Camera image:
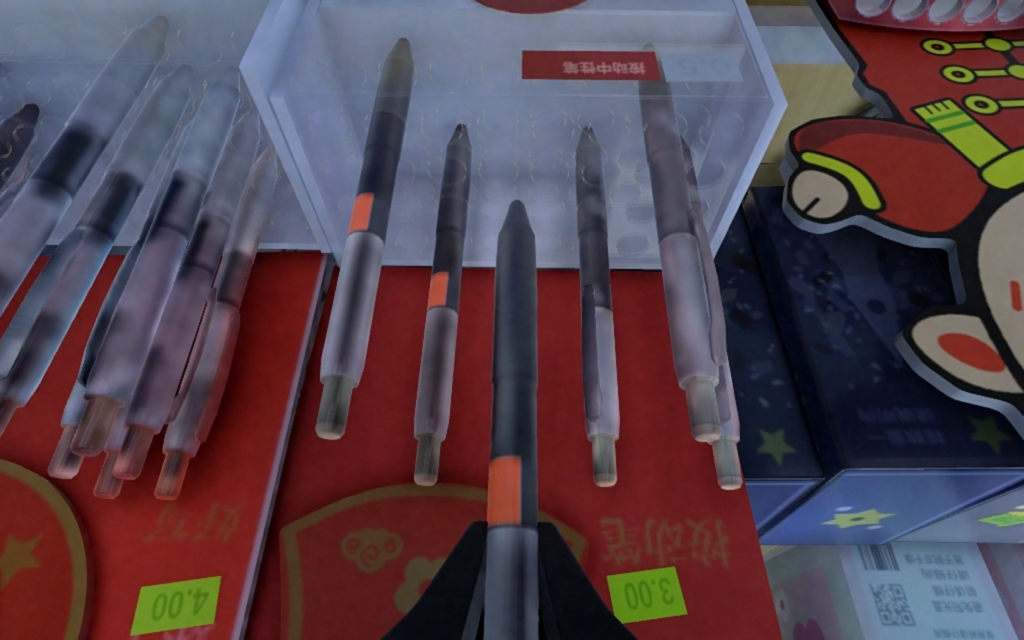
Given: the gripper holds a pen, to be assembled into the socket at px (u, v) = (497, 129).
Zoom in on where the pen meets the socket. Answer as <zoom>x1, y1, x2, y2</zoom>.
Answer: <zoom>410, 70, 640, 300</zoom>
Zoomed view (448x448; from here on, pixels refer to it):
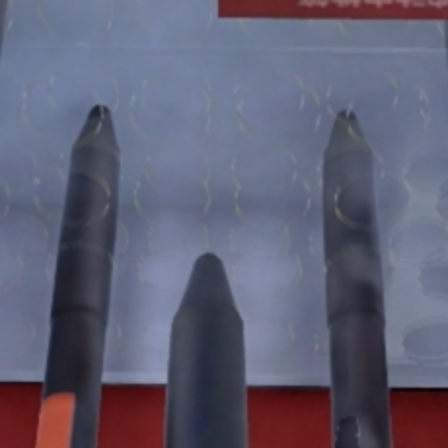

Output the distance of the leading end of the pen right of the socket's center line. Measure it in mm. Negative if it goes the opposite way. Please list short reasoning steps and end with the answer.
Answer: Leading end at (208, 258), socket at (170, 116)
Gap along the axis ≈ 28.6 mm
Pushed straight in, it lands at (210, 132)
Its miss has a component of 40.1 px right
Scale that way ≈ 6.27 px/mm
Offset = 40.1 / 6.27 = 6.4 mm
Answer: 6.4

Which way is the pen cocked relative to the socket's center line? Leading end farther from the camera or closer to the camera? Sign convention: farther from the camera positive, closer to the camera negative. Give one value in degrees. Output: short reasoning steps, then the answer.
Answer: If it were straight, the pen would be seen about 44° from end-on
It's seen about 44° from end-on
Its back end leans 44 - 44 = 0°
Answer: 0

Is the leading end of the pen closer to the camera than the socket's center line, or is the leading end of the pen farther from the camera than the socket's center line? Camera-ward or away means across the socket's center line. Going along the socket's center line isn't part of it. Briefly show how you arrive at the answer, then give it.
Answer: Leading end at (208, 258), socket at (170, 116)
Gap along the axis ≈ 28.6 mm
Pushed straight in, it lands at (210, 132)
Its miss has a component of 15.0 px farther from the camera
Scale that way ≈ 5.25 px/mm
Offset = 15.0 / 5.25 = 2.9 mm
Answer: Farther
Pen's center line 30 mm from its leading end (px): (206, 421)
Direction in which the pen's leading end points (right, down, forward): [0.02, -0.83, 0.56]
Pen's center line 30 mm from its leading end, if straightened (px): (206, 421)
